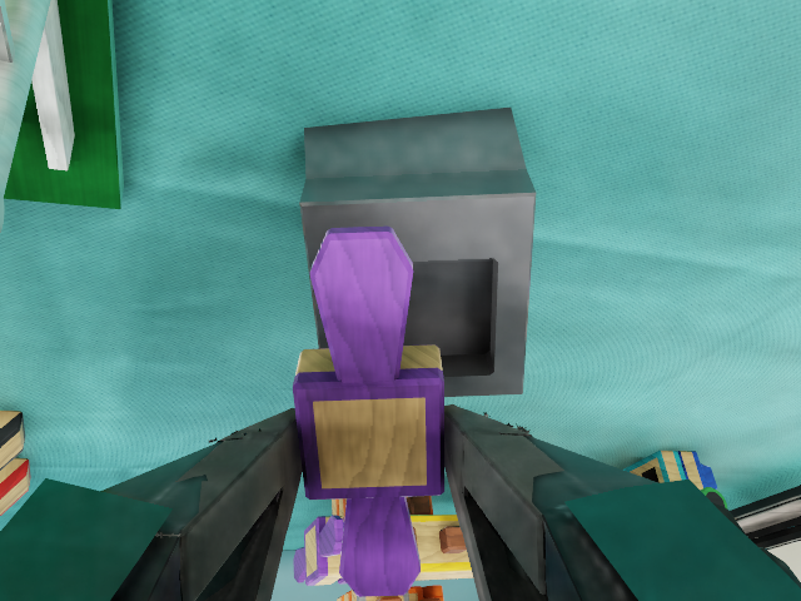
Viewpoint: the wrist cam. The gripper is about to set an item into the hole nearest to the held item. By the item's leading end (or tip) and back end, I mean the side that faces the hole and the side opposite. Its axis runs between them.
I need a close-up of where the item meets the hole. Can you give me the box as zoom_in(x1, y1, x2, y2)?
zoom_in(150, 130, 540, 520)
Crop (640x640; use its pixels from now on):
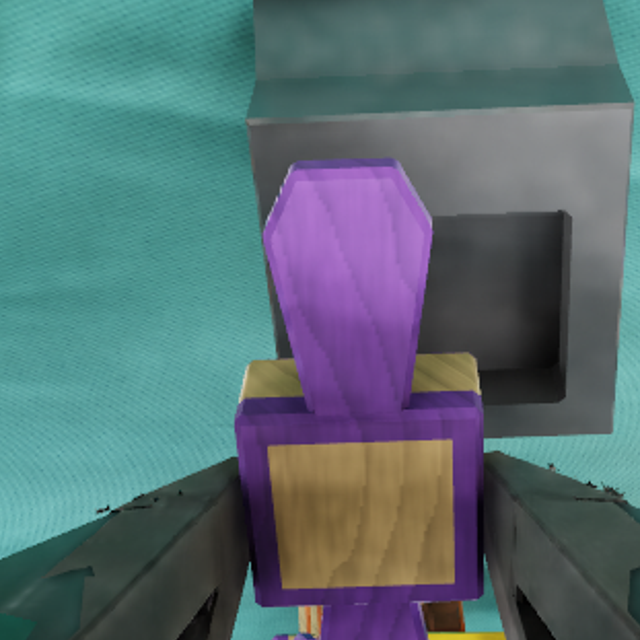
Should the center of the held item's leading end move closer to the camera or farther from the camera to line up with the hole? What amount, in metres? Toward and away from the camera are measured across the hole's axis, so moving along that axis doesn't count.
0.0103 m closer
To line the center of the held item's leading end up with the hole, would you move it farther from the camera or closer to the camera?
Closer
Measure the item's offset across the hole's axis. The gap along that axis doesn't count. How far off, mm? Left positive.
12.9 mm
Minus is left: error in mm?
-12.9 mm
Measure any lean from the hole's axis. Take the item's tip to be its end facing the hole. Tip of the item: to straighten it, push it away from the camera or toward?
Toward
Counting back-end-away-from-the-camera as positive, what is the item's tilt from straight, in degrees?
-6 degrees
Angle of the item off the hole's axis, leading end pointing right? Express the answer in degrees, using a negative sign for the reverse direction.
-1
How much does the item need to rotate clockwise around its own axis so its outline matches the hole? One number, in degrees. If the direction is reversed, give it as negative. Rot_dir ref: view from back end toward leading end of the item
-1
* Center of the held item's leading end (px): [366, 447]
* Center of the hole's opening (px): [453, 316]
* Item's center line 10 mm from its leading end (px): [365, 490]
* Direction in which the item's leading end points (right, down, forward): [-0.02, -0.44, 0.90]
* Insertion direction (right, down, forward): [-0.01, -0.54, 0.84]
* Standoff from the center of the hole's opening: 0.0181 m
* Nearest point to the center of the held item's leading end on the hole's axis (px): [457, 389]
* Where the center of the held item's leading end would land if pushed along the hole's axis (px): [369, 371]
